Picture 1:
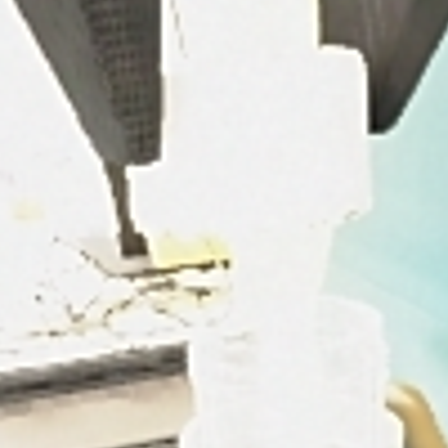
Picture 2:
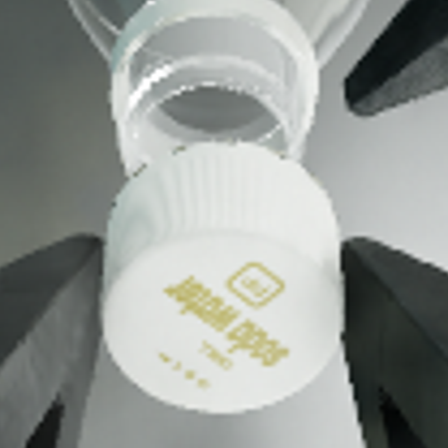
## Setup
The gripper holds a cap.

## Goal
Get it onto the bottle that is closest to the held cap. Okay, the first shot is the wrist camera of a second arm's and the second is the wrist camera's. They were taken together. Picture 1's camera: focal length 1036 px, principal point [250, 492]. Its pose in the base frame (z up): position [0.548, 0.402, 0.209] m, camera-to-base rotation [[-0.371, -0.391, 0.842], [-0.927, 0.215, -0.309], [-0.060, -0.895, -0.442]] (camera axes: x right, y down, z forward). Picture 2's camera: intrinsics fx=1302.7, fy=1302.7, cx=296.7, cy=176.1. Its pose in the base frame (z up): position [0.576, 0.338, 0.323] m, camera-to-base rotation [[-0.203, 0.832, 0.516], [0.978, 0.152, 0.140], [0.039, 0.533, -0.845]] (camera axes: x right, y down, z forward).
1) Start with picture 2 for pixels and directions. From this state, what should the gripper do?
Move the cap 1.9 mm left and 4.2 mm closer to the camera. Then push it straight on.
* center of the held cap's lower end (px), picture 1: [251, 213]
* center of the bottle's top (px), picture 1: [286, 321]
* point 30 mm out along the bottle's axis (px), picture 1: [275, 76]
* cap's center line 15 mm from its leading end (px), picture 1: [242, 88]
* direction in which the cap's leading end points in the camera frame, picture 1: [0.08, 0.90, 0.43]
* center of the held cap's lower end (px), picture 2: [223, 236]
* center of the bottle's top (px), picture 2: [211, 155]
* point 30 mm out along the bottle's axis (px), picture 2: [206, 285]
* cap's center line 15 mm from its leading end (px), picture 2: [222, 309]
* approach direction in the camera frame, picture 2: [-0.04, -0.53, 0.85]
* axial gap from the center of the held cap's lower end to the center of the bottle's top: 13.6 mm
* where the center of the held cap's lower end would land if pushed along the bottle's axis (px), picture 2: [223, 181]
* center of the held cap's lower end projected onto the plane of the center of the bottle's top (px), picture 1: [258, 317]
